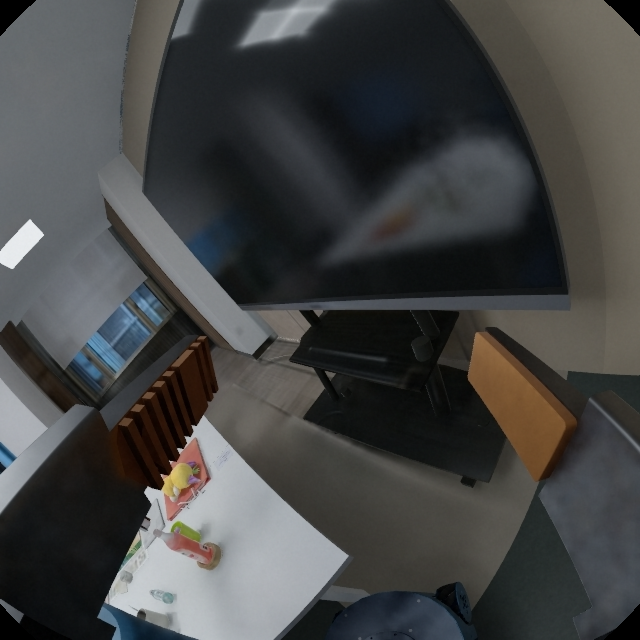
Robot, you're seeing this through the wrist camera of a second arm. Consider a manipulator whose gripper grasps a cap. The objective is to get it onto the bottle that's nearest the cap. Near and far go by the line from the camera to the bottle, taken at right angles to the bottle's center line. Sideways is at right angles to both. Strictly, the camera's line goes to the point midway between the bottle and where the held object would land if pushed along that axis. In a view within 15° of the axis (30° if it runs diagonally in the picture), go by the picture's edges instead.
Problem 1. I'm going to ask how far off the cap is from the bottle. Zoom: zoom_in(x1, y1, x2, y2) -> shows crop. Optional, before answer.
zoom_in(90, 480, 190, 580)
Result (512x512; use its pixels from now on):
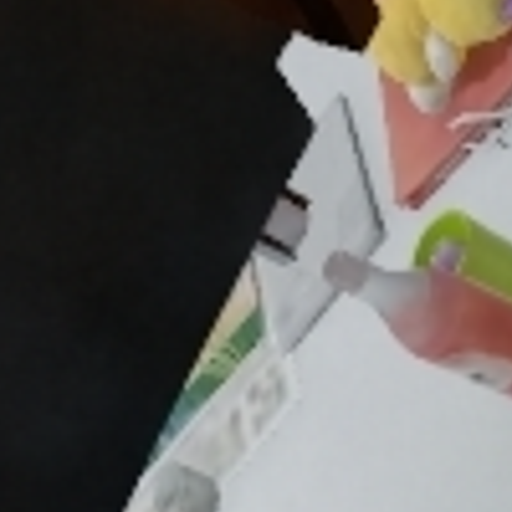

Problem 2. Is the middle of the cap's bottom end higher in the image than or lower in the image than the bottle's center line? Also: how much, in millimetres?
Hard to tell from this view: somewhere between 14.0 mm higher and 0.0 mm. A closer look or another angle would help.
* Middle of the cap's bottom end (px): (294, 231)
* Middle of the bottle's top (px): (332, 264)
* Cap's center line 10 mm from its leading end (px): (280, 223)
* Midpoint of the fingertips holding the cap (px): (296, 232)
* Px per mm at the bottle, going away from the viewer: 0.7
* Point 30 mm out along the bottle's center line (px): (289, 242)
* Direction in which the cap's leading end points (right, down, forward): [0.54, 0.75, 0.39]
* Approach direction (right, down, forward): [0.58, 0.71, 0.41]

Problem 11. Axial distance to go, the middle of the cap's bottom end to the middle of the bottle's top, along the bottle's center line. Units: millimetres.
Hard to tell at this size: probably 0 to 52 mm. A closer look would settle it.
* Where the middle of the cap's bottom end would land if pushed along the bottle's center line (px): (338, 254)
